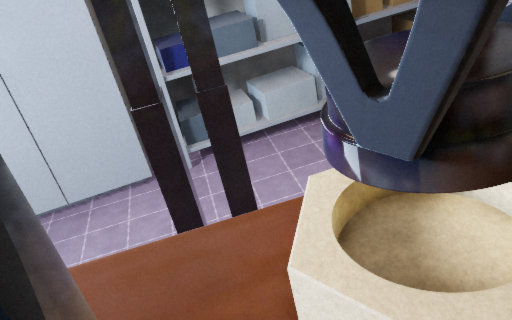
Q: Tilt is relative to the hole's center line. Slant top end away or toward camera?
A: toward

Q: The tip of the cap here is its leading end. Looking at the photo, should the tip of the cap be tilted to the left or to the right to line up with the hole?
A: To the left.

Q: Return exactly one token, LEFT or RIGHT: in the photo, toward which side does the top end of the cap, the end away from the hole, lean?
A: LEFT

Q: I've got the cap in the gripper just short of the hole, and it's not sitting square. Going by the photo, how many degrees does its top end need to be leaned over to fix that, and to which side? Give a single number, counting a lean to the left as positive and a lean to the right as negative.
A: -3°
